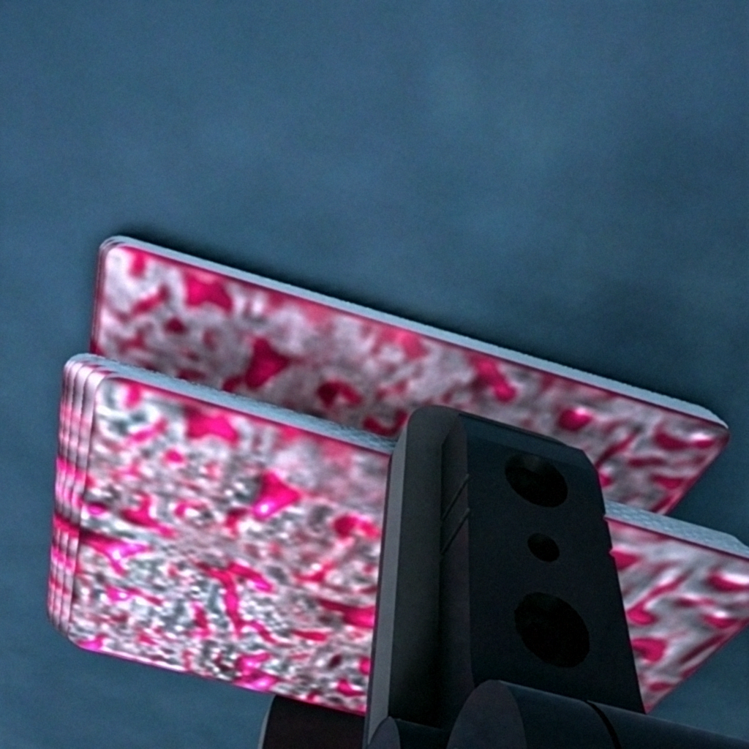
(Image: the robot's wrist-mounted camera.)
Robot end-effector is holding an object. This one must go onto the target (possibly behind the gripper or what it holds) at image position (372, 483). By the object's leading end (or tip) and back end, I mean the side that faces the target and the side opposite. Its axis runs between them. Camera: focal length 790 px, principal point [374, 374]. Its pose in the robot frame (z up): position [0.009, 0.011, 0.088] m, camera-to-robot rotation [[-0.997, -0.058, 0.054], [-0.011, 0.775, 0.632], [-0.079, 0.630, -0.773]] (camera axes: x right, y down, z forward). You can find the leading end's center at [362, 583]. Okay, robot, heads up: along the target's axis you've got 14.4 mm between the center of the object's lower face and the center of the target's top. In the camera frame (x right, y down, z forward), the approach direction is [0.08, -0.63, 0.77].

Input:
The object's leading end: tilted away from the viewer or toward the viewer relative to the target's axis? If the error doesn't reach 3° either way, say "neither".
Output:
neither

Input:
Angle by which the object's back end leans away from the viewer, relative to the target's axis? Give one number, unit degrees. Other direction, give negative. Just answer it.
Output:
0

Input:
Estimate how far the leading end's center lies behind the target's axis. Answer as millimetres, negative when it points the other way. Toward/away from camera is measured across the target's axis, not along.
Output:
5

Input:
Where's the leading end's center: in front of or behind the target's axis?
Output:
behind

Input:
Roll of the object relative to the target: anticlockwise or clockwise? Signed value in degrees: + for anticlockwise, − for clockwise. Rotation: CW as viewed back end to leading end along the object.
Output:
0

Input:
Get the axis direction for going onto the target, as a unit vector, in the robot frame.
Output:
[0.00, 0.00, -1.00]

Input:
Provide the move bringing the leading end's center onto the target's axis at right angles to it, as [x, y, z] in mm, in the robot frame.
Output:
[-0.3, -5.4, 0.0]

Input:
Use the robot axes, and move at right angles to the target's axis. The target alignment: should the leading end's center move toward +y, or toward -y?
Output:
-y

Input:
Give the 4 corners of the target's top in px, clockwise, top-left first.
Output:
[100, 236], [742, 429], [554, 648], [72, 527]

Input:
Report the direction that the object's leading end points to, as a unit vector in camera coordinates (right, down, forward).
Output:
[0.09, -0.63, 0.77]

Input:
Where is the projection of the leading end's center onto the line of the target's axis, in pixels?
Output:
[364, 559]

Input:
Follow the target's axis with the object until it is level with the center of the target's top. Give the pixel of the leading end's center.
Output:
[370, 507]
